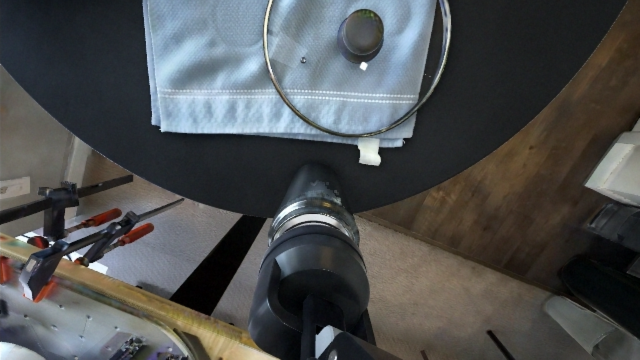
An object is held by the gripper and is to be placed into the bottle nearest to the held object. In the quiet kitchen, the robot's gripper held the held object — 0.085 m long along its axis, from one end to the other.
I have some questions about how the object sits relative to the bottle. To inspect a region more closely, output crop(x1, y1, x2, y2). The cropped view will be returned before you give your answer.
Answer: crop(240, 180, 390, 330)
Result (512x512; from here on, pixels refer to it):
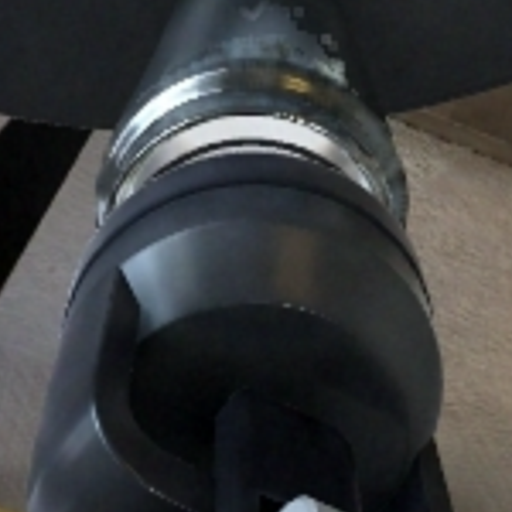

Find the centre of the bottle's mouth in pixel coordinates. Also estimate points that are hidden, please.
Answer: (249, 248)

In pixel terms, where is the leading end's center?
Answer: (248, 263)

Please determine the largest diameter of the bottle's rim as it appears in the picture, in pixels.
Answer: 281

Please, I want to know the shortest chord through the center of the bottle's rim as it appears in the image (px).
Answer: 249

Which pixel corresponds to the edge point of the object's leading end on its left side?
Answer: (110, 260)

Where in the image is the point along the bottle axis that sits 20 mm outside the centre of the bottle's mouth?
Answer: (247, 296)

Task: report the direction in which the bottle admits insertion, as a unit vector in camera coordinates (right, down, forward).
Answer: [0.00, -0.23, 0.97]

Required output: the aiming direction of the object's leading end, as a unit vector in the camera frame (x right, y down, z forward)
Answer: [-0.04, -0.23, 0.97]

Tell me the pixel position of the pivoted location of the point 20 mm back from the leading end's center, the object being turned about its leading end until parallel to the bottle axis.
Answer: (245, 314)

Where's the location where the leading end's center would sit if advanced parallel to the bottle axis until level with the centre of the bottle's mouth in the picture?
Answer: (248, 260)

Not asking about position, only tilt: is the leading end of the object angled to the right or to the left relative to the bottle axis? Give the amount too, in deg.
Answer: 2 degrees left

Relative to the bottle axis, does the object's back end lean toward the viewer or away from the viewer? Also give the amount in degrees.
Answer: 0 degrees

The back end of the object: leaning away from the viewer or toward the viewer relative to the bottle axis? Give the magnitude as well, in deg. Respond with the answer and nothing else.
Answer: 0 degrees

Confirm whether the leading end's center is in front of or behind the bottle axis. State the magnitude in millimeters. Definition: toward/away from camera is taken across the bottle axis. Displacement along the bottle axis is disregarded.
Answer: 3.3 mm behind

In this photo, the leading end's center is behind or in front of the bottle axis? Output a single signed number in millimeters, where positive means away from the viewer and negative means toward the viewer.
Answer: +3.3
